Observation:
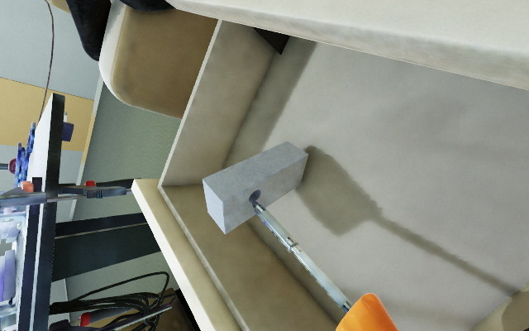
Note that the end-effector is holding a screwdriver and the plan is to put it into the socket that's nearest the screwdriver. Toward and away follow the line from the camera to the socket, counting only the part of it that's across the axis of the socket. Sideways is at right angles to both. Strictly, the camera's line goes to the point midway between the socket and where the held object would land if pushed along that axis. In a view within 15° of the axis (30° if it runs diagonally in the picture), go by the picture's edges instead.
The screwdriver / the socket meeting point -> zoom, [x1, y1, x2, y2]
[200, 160, 300, 260]
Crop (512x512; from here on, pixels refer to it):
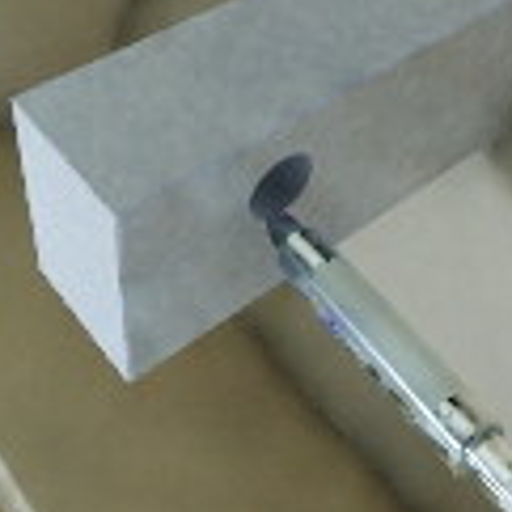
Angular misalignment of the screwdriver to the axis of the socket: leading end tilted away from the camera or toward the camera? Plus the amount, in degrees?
away, 12 degrees
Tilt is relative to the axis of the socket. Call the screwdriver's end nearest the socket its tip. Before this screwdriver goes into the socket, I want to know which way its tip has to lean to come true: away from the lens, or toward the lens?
Toward the lens
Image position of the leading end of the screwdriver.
[266, 212]
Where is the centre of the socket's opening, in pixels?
[281, 187]
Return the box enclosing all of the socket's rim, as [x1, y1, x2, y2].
[249, 153, 312, 219]
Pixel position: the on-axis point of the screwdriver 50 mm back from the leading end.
[444, 410]
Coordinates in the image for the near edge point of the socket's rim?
[266, 172]
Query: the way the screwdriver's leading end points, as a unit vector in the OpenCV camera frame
[-0.55, -0.43, 0.72]
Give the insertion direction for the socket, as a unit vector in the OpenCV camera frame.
[-0.66, -0.52, 0.55]
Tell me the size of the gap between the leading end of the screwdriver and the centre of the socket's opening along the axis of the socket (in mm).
2.6 mm
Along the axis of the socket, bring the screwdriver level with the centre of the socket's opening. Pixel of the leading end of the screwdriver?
[257, 203]
